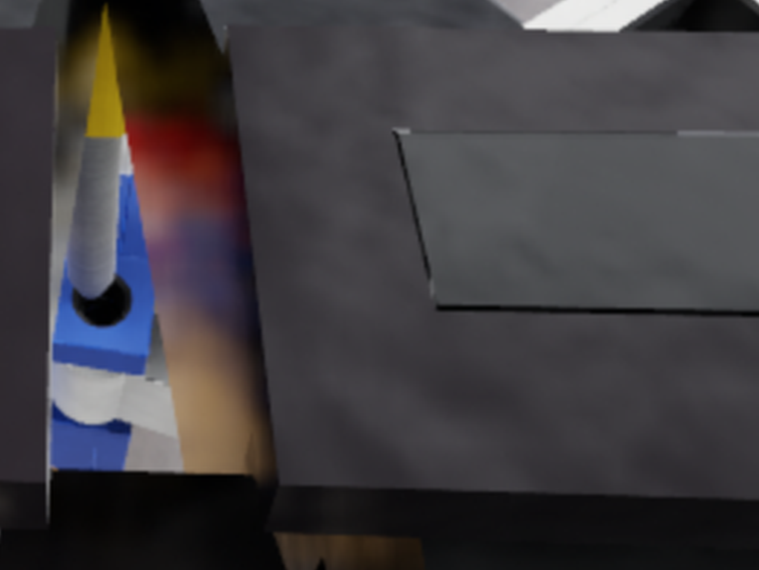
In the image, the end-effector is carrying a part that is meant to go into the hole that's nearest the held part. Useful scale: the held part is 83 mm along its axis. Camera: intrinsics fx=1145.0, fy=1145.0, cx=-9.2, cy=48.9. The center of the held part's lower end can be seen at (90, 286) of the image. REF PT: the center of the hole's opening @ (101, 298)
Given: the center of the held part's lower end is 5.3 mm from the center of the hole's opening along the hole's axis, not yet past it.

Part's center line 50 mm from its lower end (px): (94, 92)
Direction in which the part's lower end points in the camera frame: [0.06, 0.61, 0.79]
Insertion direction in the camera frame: [0.05, 0.56, 0.82]
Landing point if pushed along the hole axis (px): (89, 299)
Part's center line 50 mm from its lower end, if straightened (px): (98, 114)
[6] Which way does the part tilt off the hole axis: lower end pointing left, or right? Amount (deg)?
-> Right, 1 degree
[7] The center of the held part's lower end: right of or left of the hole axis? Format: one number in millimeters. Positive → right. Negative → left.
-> -2
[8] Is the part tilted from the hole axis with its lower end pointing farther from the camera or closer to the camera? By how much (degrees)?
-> Closer, 3 degrees
